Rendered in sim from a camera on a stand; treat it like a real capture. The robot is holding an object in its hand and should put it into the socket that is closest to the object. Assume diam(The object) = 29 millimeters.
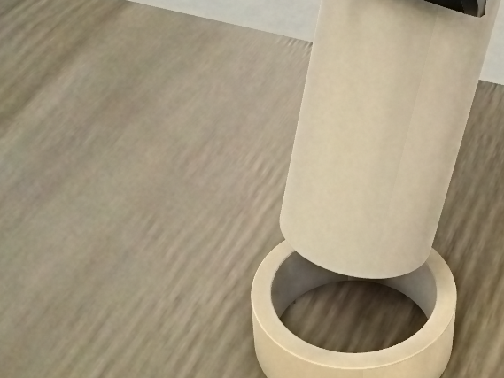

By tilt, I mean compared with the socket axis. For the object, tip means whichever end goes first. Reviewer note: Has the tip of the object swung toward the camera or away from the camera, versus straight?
The tip has swung 10° toward the camera.
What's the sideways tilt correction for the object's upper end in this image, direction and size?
Left, 11°
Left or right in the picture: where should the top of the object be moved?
Left
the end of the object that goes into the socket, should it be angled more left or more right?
right
